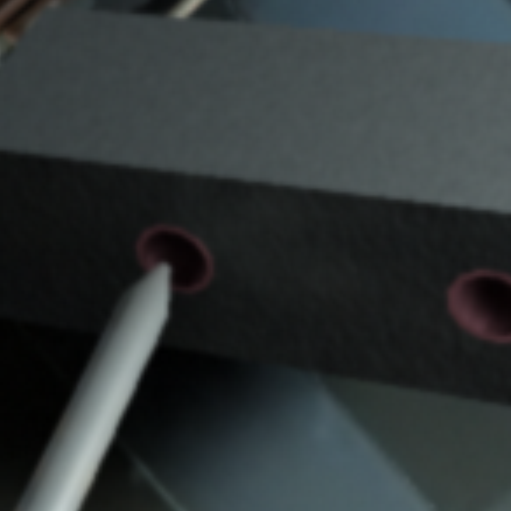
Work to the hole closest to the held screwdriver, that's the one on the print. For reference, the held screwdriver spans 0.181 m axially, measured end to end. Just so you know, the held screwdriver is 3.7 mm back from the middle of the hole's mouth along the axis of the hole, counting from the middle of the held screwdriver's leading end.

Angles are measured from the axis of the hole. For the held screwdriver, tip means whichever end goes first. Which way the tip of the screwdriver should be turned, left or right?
It should be turned to the right.

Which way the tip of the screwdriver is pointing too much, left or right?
It points too much to the left.

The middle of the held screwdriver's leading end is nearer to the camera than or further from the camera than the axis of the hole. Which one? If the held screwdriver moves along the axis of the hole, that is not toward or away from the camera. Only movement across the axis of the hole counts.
nearer

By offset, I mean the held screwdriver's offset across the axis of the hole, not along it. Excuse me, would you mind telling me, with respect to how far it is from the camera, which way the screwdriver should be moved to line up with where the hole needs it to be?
Farther from the camera

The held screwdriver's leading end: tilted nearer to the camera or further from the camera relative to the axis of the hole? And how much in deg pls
12° further
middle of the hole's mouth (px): (174,259)
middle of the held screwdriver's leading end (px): (162,268)
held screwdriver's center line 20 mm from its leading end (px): (112,370)
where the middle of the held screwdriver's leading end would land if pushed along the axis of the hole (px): (176,247)
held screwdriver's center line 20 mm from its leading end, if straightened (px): (85,387)
